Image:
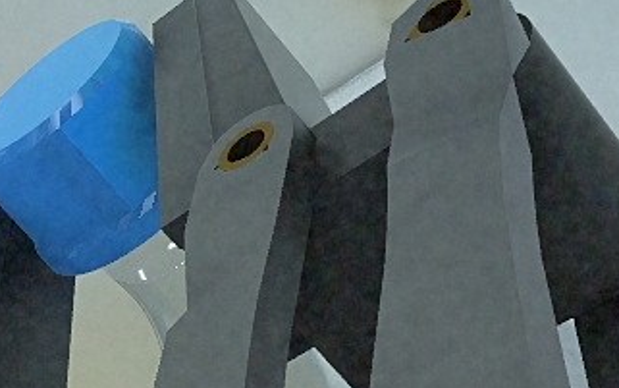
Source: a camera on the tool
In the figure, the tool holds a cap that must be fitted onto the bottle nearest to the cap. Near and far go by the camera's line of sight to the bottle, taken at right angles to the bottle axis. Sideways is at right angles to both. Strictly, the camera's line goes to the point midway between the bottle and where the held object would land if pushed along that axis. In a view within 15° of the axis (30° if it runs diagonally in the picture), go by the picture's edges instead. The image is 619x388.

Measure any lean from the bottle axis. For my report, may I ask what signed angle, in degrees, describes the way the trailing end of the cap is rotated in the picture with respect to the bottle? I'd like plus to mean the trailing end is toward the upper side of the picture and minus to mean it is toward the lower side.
+3.3°
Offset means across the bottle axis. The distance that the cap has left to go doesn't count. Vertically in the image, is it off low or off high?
Low
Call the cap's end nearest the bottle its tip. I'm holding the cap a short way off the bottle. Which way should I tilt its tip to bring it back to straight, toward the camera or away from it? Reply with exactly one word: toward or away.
away
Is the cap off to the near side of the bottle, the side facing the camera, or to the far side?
near
